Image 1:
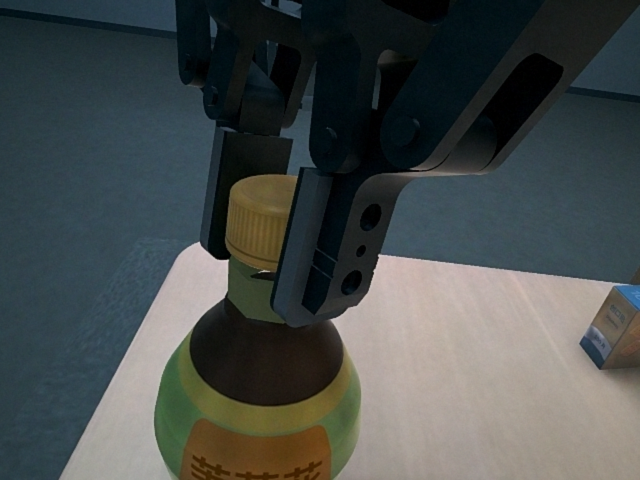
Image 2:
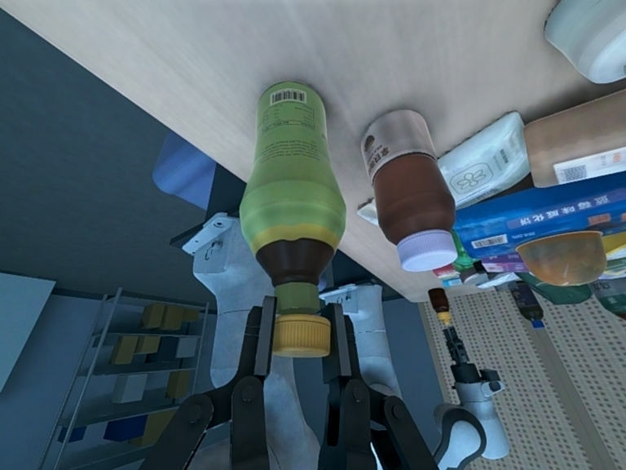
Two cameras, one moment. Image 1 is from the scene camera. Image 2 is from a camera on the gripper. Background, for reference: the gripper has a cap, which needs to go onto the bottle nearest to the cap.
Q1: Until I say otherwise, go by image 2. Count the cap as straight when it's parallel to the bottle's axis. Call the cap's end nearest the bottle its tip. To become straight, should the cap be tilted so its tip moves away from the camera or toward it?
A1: It should be tilted so its tip moves toward the camera.

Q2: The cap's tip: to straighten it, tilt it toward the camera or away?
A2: Toward, by 5.3°.

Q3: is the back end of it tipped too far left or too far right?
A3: left

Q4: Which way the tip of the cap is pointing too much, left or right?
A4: It points too much to the right.

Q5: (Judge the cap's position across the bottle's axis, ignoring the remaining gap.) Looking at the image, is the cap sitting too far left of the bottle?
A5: No
